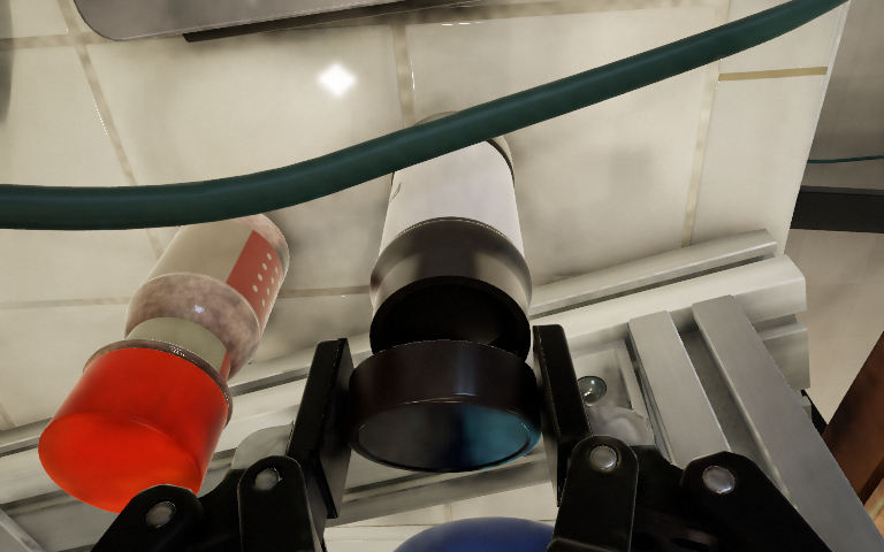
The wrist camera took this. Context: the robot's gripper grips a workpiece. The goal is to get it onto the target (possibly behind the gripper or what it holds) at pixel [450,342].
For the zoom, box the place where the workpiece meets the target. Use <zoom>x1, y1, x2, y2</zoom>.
<zoom>290, 220, 580, 510</zoom>
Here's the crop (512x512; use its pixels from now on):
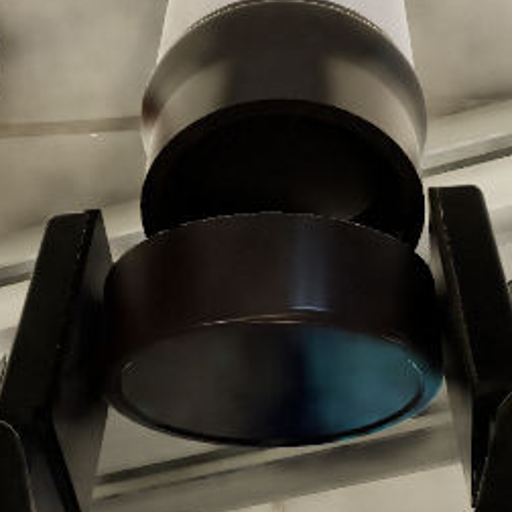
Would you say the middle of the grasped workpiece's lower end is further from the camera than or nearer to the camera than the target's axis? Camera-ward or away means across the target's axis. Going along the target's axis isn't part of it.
further
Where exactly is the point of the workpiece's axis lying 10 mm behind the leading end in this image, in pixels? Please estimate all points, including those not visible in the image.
(270, 363)
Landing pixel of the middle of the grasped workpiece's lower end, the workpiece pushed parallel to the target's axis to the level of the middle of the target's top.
(270, 248)
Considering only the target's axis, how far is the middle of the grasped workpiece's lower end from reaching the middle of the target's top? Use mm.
9.3 mm
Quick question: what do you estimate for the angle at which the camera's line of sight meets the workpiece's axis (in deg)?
63.9°
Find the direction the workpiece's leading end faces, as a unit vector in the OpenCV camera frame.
[-0.01, -0.81, 0.59]
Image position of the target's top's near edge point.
(284, 98)
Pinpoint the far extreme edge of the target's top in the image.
(281, 319)
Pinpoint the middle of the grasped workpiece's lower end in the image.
(269, 294)
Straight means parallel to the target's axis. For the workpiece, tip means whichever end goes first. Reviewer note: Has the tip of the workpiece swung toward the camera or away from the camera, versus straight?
The tip has swung 19.5° toward the camera.
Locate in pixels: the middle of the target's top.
(282, 216)
